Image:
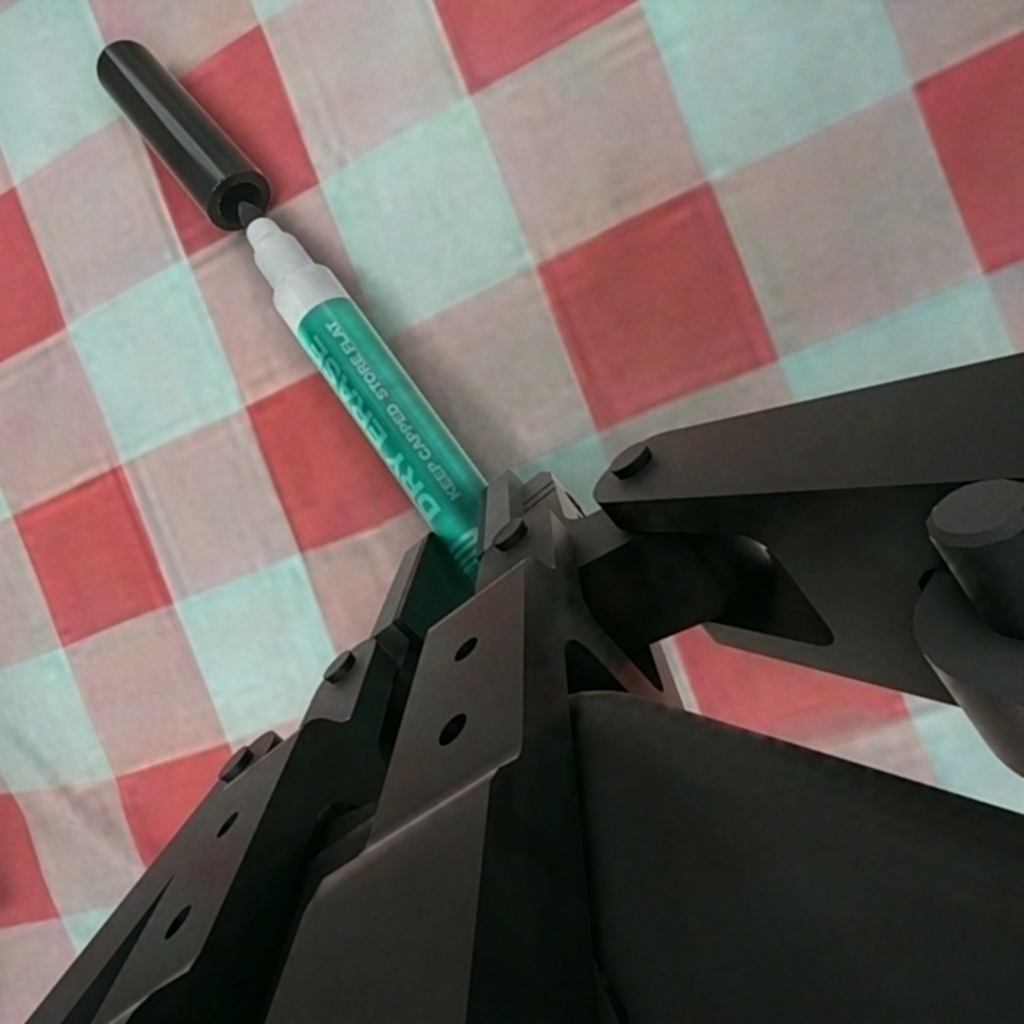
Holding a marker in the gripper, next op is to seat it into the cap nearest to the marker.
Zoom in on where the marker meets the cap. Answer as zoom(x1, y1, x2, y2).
zoom(190, 150, 340, 300)
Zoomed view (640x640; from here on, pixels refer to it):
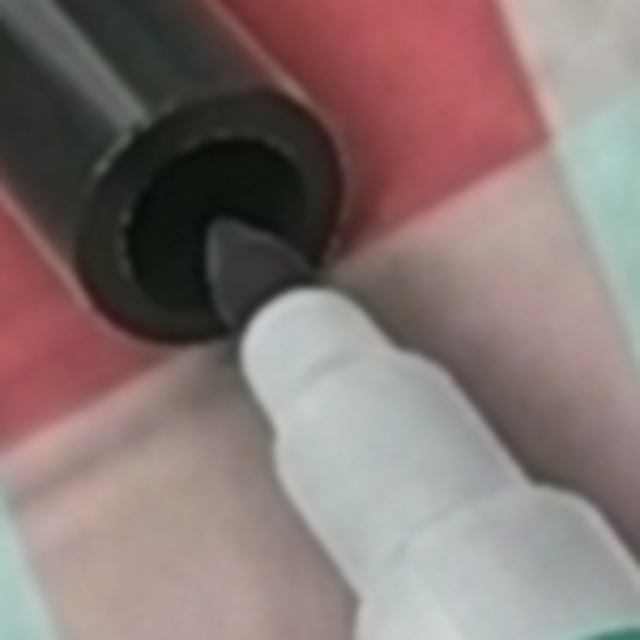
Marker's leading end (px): (220, 229)
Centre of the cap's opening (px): (217, 226)
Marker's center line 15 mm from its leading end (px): (368, 434)
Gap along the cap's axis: 1.7 mm
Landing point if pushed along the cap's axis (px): (201, 207)

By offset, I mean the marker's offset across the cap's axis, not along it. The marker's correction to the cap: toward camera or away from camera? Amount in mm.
Away from camera, 1.8 mm.

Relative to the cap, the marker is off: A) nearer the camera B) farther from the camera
A

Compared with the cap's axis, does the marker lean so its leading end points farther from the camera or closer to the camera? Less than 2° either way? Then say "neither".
Farther
